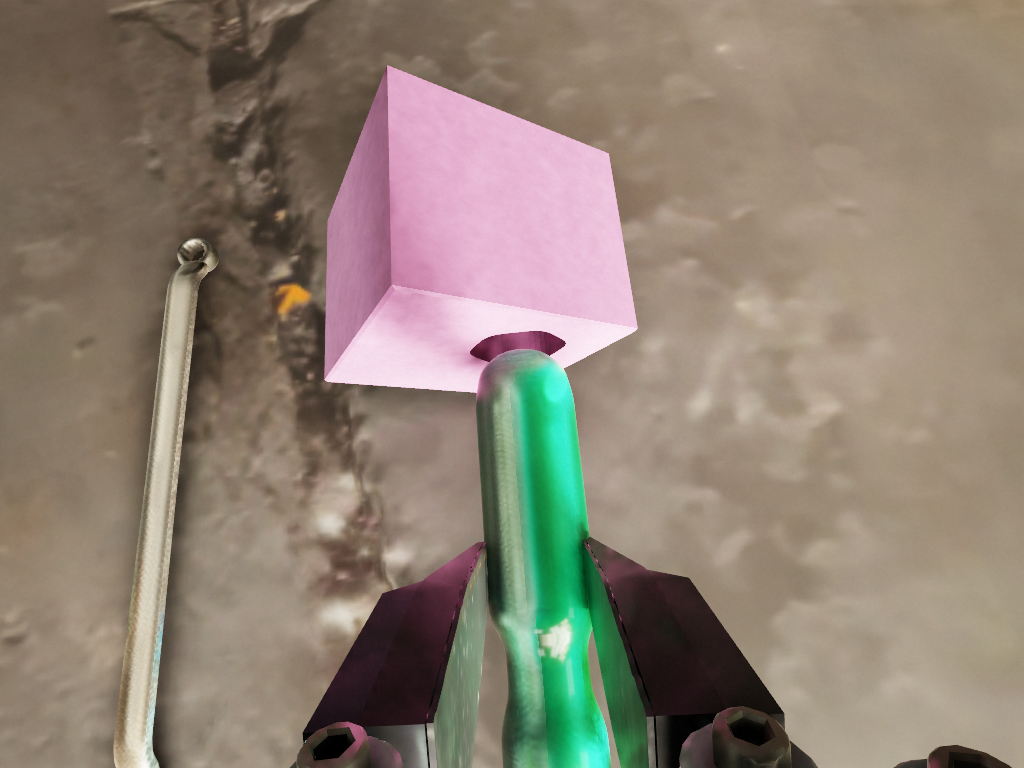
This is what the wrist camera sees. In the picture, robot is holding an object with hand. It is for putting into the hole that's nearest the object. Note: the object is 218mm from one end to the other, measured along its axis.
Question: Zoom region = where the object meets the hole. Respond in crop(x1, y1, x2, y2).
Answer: crop(290, 250, 770, 730)
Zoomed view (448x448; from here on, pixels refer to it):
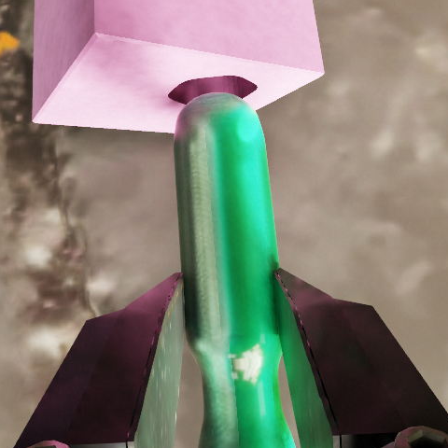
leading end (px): (214, 95)
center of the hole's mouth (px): (212, 92)
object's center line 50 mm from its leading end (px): (233, 317)
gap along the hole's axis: 0.0017 m
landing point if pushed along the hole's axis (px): (213, 88)
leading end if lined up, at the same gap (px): (213, 98)

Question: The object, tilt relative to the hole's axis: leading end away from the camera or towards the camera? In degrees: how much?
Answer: towards, 1 deg

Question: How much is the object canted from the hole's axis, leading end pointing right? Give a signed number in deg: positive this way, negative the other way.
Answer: 0
